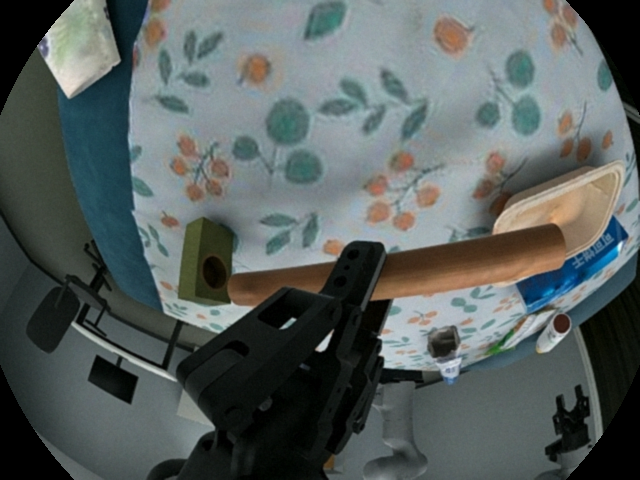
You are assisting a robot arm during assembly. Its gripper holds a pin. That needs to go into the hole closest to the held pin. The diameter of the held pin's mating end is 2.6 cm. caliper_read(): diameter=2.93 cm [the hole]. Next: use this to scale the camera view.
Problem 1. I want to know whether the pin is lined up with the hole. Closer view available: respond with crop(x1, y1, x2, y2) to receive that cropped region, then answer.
crop(180, 200, 370, 390)
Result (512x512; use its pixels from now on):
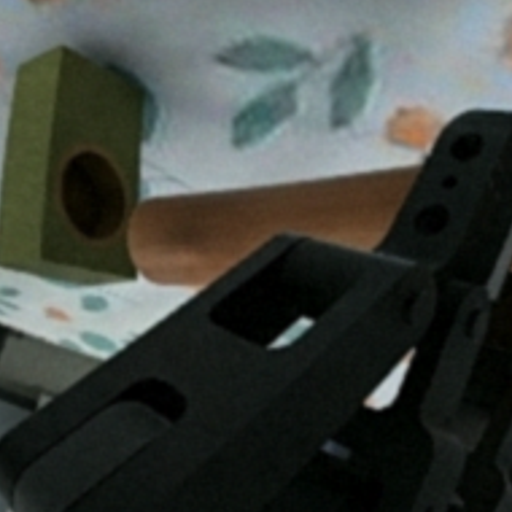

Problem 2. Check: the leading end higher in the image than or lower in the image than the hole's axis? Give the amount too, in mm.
lower, 18 mm

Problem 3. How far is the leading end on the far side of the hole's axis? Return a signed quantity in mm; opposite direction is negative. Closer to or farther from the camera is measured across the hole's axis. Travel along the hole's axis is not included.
-7

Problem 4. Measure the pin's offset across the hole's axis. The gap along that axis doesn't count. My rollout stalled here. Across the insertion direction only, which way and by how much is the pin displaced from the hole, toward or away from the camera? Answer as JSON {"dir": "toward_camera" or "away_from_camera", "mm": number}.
{"dir": "toward_camera", "mm": 7}

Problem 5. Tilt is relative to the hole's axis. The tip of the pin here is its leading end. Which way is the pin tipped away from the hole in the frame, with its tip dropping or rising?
rising

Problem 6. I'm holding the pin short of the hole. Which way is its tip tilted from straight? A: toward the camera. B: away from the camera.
B

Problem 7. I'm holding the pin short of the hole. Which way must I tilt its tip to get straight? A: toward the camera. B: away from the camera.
A

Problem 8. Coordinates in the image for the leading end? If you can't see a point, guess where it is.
[156, 240]

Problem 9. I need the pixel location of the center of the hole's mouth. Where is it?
[94, 195]

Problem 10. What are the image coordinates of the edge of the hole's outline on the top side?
[85, 151]

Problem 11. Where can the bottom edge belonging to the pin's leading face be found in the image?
[164, 282]

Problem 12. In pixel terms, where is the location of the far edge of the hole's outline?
[124, 190]

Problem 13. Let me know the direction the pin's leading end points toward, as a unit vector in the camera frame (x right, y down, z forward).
[-0.89, 0.17, 0.43]

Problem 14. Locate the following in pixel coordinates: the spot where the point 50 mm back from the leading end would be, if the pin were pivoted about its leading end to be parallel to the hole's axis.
[300, 213]

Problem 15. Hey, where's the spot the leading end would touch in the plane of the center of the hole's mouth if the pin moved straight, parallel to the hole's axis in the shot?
[92, 251]
